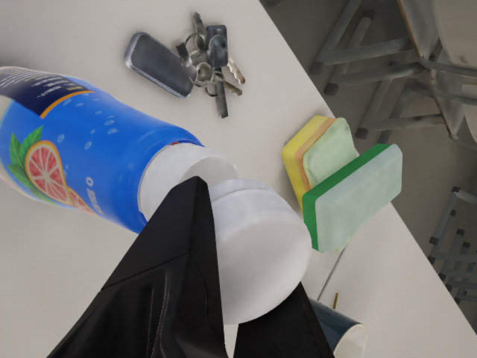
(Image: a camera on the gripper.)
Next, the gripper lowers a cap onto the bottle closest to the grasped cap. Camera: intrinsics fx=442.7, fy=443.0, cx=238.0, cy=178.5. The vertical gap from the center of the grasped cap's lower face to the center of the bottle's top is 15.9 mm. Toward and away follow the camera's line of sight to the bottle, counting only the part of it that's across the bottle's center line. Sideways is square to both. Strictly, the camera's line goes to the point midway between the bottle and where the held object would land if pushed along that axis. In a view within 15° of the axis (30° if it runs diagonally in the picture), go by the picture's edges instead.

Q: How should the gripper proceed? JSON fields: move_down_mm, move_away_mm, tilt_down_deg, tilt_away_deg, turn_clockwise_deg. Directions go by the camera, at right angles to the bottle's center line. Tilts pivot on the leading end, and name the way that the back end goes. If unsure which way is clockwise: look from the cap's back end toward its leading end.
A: {"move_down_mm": -7.8, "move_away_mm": 2.6, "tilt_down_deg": -19, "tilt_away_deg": 7, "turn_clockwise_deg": 0}
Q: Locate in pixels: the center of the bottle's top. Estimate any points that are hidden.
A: (208, 200)
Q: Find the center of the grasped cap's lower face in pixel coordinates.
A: (225, 233)
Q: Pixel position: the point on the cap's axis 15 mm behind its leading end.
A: (247, 262)
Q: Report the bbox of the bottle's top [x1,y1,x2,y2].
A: [170, 155, 242, 245]
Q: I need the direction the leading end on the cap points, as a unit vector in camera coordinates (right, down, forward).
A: [-0.44, -0.47, 0.76]
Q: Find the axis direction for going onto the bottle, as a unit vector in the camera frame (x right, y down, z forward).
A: [-0.69, -0.23, 0.69]
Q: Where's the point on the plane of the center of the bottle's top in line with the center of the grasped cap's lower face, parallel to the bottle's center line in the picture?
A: (194, 218)
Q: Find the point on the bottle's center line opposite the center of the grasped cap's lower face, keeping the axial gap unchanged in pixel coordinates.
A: (240, 213)
